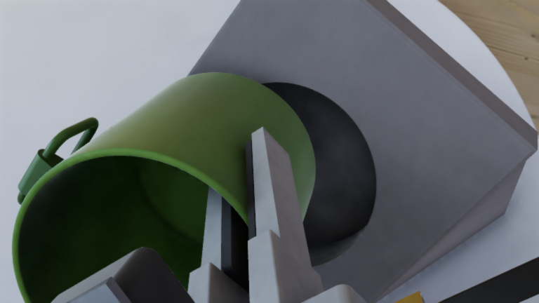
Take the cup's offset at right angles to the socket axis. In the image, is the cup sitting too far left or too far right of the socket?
Left
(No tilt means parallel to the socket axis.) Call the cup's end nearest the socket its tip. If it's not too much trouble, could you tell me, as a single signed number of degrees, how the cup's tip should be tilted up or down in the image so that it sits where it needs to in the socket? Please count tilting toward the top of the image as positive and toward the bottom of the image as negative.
-6°
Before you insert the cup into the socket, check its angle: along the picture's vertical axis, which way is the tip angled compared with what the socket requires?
Up
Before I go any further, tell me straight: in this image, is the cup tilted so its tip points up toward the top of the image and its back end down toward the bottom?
Yes
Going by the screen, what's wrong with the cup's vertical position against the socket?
It's high
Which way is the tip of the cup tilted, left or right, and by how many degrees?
Left, 11 degrees
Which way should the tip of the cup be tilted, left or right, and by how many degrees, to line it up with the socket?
Right, 11 degrees
